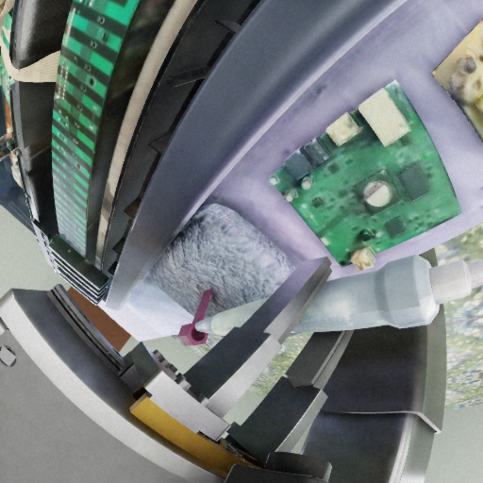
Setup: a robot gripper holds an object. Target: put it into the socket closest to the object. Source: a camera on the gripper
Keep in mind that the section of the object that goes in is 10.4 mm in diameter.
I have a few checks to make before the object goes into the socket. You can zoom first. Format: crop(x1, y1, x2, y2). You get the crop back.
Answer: crop(160, 270, 260, 370)
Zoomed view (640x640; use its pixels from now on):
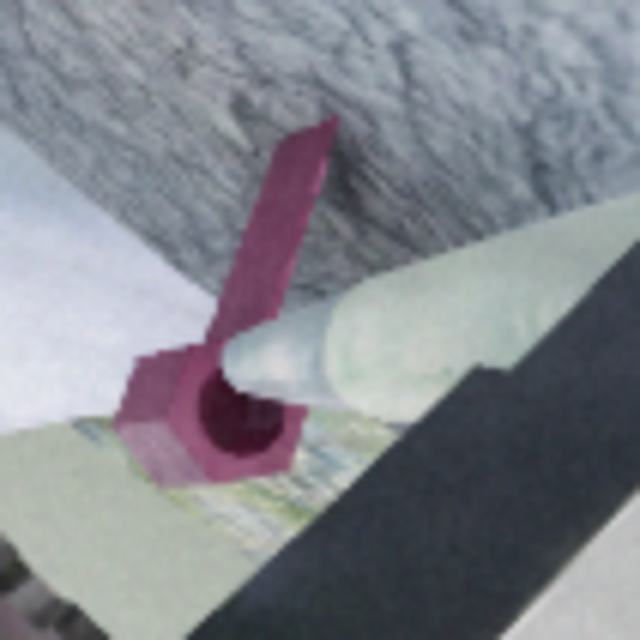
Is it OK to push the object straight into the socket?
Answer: Not yet. Swing the object's rear end 4 degrees up in the image, pivoting on its leading end. Move the object 5.8 mm down in the image and 1.9 mm towards the camera. Then slide it straight in.
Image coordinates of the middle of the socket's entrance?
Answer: [241, 409]
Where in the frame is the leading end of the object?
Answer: [248, 362]
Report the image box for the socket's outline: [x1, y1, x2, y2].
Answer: [197, 362, 285, 456]
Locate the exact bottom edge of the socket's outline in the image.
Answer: [251, 456]
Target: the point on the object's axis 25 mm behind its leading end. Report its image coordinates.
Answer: [347, 356]
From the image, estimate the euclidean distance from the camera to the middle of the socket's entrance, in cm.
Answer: 20.4 cm
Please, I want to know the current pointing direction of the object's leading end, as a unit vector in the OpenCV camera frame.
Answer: [-0.59, 0.32, 0.74]
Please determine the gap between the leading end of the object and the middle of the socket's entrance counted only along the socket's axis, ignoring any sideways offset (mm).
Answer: 0.7
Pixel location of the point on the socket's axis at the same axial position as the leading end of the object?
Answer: [244, 409]
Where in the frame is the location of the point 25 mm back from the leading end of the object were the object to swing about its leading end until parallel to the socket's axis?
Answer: [343, 343]
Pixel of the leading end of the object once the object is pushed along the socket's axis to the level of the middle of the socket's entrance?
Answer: [246, 363]
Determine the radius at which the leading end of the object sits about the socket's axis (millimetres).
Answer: 6.1
